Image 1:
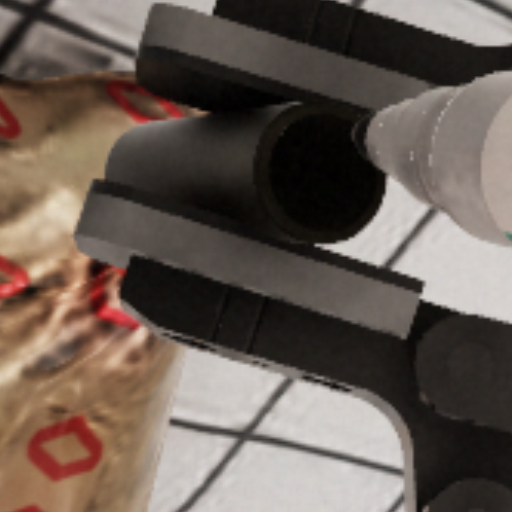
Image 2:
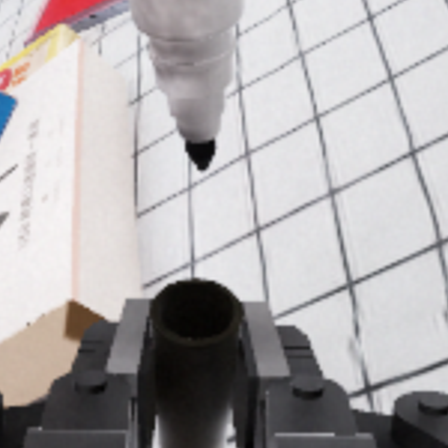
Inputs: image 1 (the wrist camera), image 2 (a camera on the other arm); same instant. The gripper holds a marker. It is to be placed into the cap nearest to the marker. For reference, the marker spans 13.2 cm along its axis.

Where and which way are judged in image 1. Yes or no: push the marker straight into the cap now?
No. Swing the marker's back end 6° toward the top of the picture, pivoting on its leading end. Move the marker 4.0 mm toward the bottom of the picture and 8.1 mm to the far side. Then push it straight in.
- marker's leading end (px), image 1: (357, 133)
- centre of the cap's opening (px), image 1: (324, 172)
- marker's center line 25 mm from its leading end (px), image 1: (488, 155)
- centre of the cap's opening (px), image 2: (196, 309)
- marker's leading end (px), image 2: (203, 170)
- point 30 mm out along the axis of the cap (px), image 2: (201, 167)
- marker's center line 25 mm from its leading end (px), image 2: (190, 31)
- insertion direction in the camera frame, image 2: [-0.04, 0.76, 0.64]
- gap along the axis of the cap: 22.8 mm
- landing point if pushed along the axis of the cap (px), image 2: (199, 272)
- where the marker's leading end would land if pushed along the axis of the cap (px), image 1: (252, 139)
